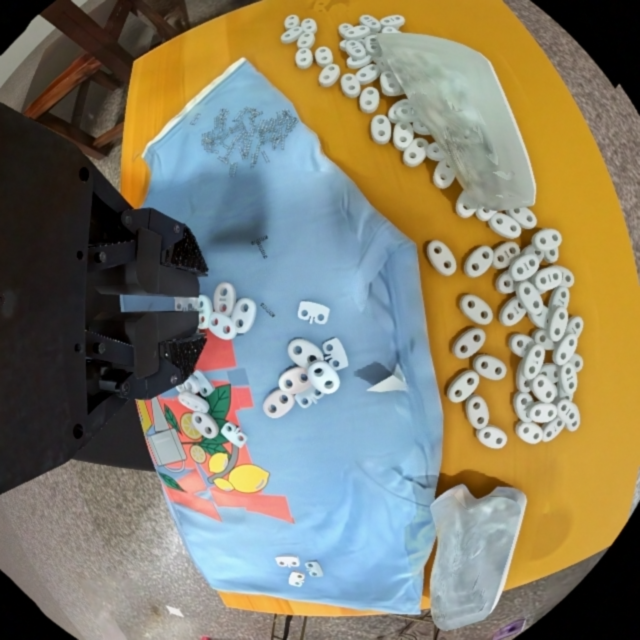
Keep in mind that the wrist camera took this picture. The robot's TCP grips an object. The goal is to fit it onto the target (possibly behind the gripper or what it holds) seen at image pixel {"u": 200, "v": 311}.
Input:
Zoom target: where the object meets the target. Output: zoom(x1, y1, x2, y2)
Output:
zoom(150, 280, 250, 380)
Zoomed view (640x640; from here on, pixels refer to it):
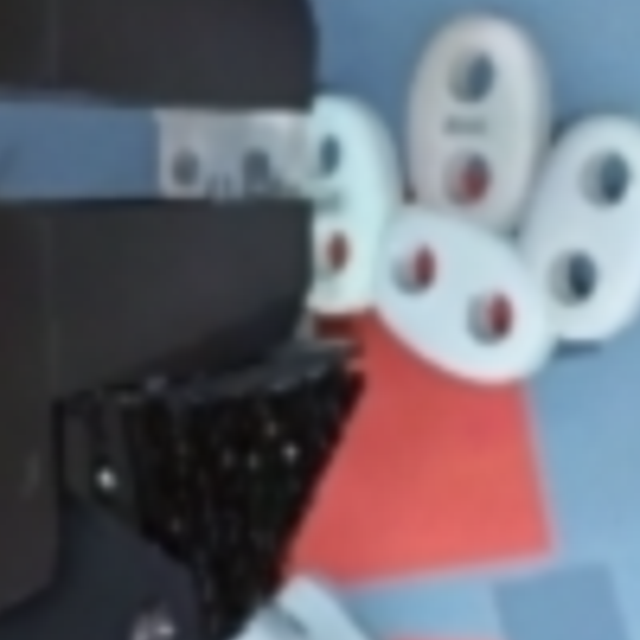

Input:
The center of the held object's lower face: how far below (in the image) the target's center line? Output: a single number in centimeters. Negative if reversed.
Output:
-0.43

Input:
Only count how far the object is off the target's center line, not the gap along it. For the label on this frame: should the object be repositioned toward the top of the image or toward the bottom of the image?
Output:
Bottom

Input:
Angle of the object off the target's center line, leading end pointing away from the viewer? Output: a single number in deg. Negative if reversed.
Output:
-7.7

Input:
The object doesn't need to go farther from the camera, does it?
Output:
No, it doesn't.

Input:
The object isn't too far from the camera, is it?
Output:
Yes, it is.

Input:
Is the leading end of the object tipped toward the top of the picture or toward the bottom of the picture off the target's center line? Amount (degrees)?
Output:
up, 1.1 degrees
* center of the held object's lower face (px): [240, 157]
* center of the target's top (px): [321, 203]
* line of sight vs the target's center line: 32.2 degrees
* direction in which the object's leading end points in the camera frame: [0.31, -0.03, 0.95]
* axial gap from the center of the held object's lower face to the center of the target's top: 0.27 cm
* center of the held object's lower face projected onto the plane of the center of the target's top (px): [254, 158]
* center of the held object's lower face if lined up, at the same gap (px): [307, 202]
